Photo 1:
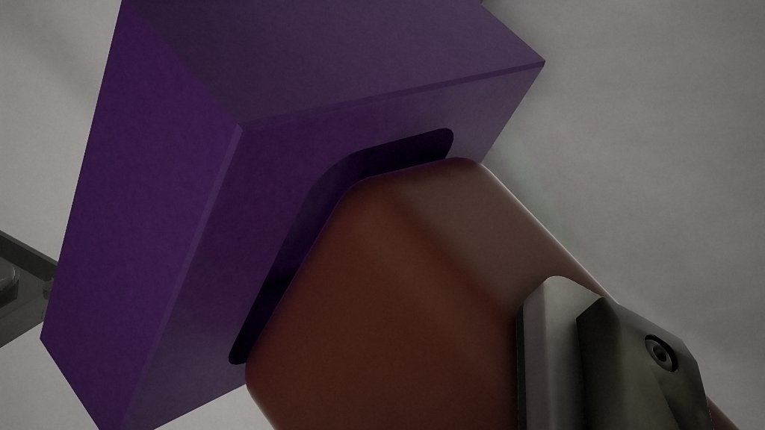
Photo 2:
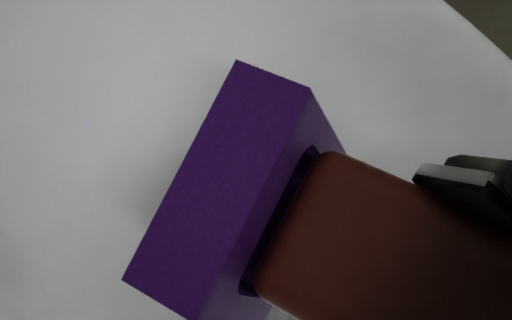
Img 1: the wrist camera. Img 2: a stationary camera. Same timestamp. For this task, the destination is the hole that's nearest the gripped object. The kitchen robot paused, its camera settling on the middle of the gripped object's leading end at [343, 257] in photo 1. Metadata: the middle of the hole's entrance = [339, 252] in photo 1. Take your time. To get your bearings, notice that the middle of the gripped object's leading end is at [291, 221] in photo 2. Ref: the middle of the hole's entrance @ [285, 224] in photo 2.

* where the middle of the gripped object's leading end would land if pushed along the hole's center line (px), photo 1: [335, 249]
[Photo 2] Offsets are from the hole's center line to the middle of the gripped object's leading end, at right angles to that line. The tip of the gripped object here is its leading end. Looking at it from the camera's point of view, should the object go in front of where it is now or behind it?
behind
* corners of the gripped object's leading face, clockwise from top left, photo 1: [344, 174], [455, 149], [342, 317], [236, 361]
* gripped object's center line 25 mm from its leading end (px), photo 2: [355, 254]
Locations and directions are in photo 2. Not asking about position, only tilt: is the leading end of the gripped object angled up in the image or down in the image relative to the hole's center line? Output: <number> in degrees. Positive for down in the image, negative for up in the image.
-1
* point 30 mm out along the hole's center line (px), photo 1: [448, 375]
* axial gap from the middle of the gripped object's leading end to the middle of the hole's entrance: 2 mm
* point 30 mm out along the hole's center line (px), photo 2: [363, 262]
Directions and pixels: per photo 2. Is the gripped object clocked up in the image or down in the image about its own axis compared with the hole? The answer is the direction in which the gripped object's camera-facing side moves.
up
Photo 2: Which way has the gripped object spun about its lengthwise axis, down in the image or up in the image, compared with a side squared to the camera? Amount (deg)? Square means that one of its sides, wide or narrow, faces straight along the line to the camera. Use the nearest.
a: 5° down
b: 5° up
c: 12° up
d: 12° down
b
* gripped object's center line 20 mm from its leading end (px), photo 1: [413, 342]
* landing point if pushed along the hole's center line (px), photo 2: [285, 219]
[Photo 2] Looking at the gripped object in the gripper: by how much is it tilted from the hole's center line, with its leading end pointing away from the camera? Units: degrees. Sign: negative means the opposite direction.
1
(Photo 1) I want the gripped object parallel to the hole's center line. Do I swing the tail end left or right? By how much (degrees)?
2° right
